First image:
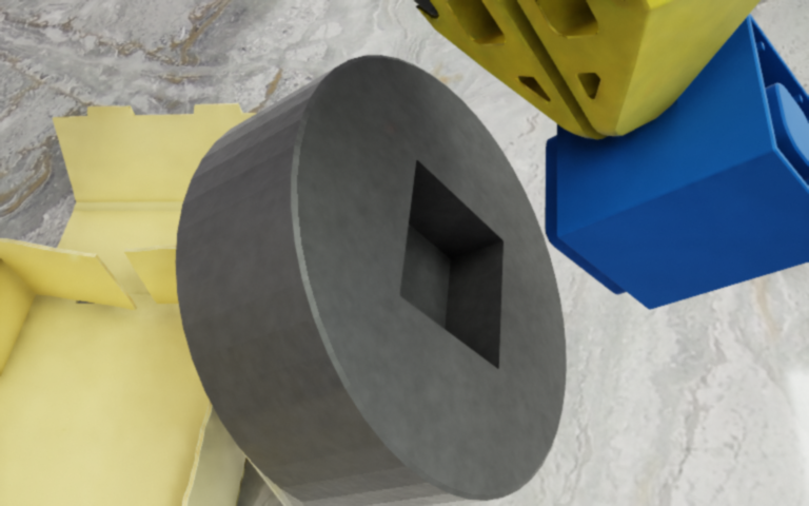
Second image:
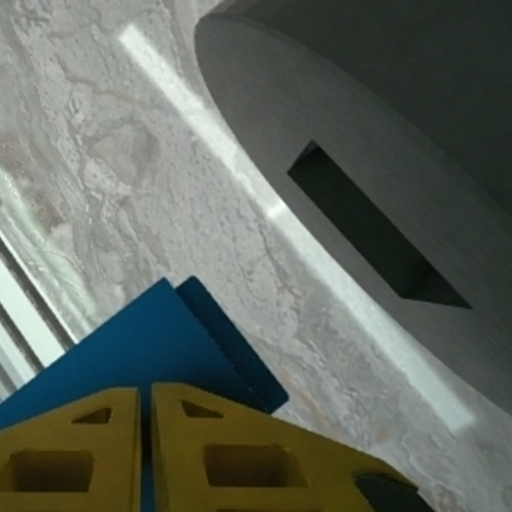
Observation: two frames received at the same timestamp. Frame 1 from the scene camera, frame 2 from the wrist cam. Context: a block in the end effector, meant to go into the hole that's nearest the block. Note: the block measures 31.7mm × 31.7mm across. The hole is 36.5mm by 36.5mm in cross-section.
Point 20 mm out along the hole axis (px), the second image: x=282, y=292
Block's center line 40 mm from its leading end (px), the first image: x=783, y=134
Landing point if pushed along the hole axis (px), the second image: x=363, y=226
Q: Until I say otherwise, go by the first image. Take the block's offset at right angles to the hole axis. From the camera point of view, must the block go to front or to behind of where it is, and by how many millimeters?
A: To behind, 1 mm
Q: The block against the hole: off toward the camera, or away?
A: toward the camera
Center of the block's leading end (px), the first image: x=582, y=217
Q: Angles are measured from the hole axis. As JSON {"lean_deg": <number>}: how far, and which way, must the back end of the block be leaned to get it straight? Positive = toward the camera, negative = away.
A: {"lean_deg": -5}
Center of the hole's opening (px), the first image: x=457, y=264
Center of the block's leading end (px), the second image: x=234, y=332
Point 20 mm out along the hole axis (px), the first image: x=534, y=238
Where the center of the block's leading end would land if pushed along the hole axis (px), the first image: x=454, y=261
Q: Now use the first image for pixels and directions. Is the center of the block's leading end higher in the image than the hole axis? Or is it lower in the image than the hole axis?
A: Higher
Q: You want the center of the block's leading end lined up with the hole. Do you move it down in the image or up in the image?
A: Down
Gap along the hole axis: 32 mm
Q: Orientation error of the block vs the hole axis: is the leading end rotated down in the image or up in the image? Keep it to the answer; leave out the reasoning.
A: Down
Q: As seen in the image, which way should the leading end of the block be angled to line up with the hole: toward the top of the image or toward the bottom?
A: top
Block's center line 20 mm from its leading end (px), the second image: x=152, y=397
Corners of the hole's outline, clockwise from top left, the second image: x=312, y=138, x=474, y=309, x=400, y=298, x=285, y=172
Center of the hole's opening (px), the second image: x=361, y=227
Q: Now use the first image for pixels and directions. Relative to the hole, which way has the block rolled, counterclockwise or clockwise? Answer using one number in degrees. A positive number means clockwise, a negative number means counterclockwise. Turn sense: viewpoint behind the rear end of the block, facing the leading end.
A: -1
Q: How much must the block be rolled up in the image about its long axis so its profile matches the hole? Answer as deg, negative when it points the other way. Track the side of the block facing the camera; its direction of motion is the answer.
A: 1
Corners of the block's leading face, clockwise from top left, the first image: x=544, y=133, x=615, y=197, x=621, y=300, x=543, y=240
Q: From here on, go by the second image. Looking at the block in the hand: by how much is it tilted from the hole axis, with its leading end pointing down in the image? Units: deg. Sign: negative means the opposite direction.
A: 1
